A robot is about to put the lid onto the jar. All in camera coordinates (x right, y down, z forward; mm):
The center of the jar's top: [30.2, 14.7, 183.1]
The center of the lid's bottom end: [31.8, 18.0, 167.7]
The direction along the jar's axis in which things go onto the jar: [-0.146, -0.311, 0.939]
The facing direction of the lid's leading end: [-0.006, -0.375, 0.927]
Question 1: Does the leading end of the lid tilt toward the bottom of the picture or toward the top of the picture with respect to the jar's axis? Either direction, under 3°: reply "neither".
Up

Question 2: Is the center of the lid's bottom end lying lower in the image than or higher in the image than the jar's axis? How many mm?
1.7 mm higher

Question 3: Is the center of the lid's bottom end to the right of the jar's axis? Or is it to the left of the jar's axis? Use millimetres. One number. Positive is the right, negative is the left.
-0.8

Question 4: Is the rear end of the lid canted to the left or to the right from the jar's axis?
Left
